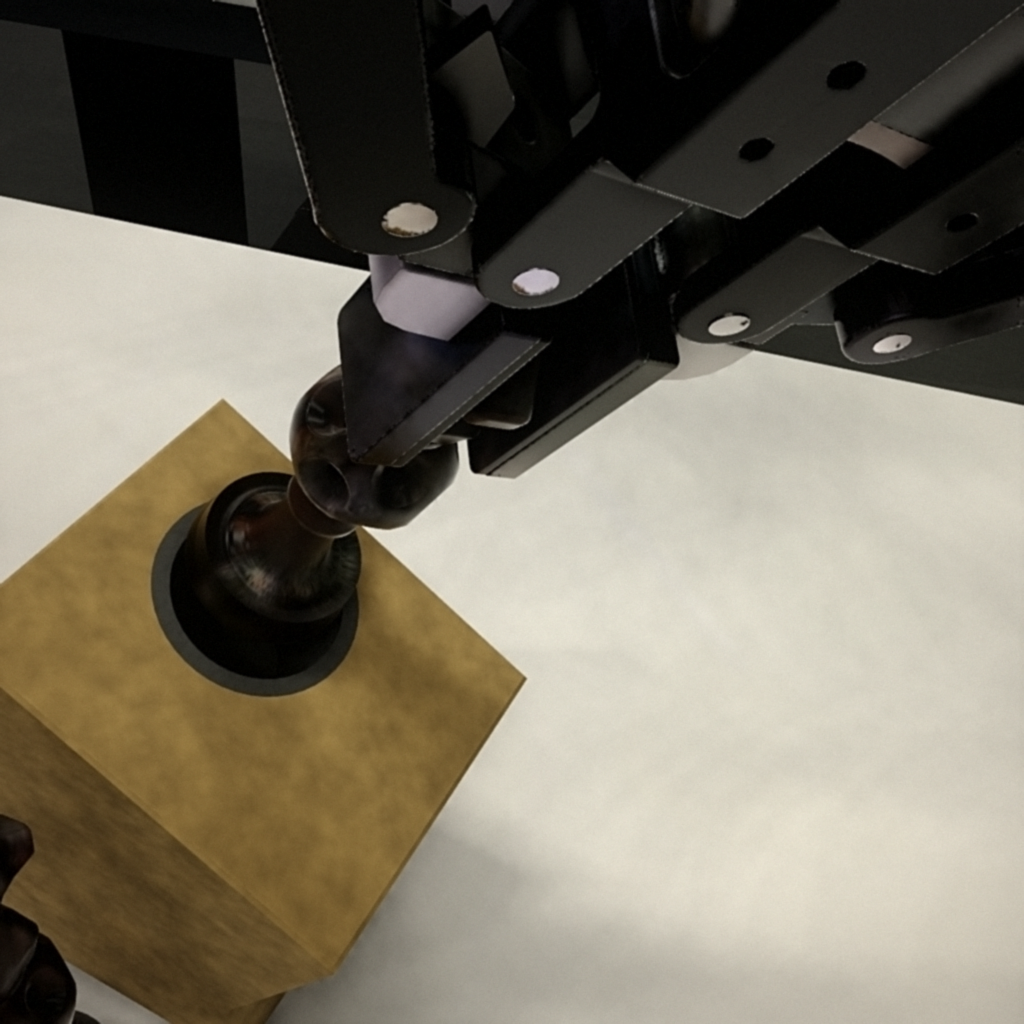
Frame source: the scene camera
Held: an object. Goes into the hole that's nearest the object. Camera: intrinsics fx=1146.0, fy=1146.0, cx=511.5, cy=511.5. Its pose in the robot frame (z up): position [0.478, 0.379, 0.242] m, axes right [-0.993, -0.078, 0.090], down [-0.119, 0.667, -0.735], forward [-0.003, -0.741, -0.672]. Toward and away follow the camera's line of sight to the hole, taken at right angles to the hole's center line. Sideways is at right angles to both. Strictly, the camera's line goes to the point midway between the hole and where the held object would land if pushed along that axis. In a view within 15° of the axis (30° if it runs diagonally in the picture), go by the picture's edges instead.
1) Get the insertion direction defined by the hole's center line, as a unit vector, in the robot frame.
[0.46, -0.22, -0.86]

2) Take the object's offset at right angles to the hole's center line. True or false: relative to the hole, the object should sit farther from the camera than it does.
False

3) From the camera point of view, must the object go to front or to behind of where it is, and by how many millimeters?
To front, 5 mm

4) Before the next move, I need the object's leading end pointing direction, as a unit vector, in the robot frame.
[0.47, -0.22, -0.86]

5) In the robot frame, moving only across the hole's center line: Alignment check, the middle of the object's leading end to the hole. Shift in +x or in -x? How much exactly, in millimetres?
0 mm

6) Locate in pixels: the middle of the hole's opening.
[259, 593]

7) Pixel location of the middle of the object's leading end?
[267, 565]

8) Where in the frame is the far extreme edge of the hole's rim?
[310, 537]

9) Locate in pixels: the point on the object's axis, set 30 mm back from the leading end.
[336, 490]

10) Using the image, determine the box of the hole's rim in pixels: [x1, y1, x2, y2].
[170, 511, 343, 678]

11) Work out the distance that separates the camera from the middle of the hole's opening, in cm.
20.6 cm

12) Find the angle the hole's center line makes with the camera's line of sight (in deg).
31 deg

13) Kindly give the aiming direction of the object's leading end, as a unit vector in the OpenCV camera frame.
[-0.52, 0.43, 0.73]

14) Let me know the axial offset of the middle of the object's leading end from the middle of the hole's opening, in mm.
1 mm

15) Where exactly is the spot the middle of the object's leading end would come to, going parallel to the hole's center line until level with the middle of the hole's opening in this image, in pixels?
[265, 567]

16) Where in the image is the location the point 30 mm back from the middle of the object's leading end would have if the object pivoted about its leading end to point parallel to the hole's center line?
[335, 489]
